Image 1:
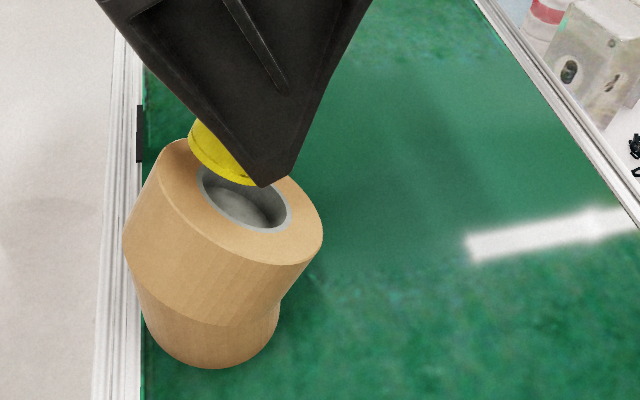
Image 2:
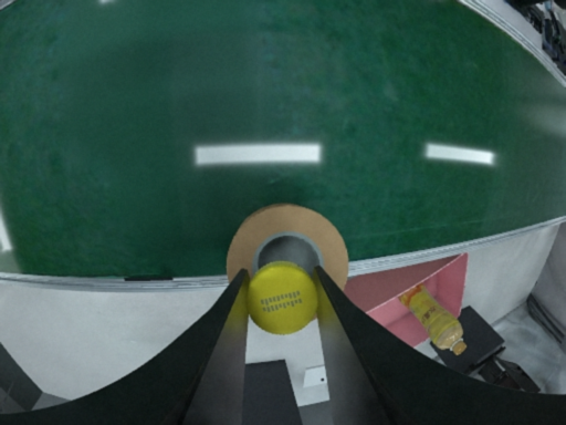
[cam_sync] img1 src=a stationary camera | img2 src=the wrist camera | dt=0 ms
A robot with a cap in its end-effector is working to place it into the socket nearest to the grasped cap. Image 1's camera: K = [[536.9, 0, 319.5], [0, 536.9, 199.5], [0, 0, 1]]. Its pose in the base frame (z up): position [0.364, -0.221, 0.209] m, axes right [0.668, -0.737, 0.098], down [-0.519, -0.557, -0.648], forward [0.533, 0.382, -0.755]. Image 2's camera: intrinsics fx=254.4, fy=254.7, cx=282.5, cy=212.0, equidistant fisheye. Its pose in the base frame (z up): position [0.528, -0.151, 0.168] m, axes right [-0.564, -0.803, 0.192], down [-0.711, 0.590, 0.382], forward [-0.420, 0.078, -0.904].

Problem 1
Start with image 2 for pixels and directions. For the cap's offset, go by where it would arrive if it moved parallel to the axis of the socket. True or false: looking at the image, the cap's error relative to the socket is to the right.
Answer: False

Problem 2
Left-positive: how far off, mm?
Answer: 4 mm

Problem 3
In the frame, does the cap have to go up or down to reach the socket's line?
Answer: It has to go up in the frame.

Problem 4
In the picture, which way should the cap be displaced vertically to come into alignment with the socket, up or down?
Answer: Up

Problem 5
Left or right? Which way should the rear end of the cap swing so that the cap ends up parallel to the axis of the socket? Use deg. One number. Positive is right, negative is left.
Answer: +1

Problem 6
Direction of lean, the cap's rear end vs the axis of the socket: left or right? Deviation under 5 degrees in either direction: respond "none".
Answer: none

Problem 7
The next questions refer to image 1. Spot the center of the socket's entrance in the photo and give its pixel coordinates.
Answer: (245, 194)

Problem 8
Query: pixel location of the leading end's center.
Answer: (230, 155)

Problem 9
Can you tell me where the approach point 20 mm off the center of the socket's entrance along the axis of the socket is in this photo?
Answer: (272, 152)

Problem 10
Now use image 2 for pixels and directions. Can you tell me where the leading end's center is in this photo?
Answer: (281, 292)

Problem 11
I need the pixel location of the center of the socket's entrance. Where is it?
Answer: (288, 267)

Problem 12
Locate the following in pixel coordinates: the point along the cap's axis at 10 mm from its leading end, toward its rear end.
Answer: (281, 297)

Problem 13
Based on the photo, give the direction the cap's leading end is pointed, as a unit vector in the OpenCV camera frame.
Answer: [-0.01, 0.11, 0.99]

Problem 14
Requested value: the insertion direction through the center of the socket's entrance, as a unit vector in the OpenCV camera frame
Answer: [-0.02, 0.10, 0.99]

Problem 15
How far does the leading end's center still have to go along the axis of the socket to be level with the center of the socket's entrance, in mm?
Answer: 11 mm

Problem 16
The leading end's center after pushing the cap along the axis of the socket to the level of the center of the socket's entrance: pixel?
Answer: (281, 288)

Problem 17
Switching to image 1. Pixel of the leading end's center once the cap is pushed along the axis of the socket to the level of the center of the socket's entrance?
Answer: (216, 179)
